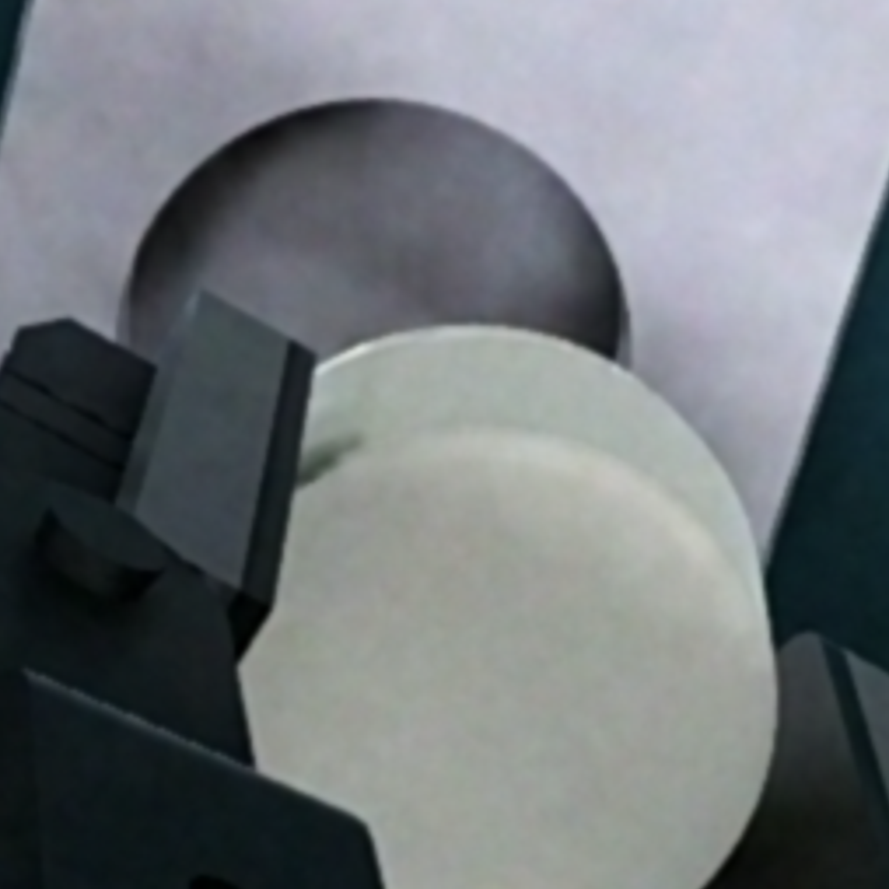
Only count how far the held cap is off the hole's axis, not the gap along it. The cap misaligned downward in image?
Yes
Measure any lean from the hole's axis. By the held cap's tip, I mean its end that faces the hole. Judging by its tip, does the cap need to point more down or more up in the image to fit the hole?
down
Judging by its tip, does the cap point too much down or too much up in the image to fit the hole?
up
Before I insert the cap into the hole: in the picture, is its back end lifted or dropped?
Dropped
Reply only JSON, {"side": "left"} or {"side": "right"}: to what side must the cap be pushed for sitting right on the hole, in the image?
{"side": "left"}
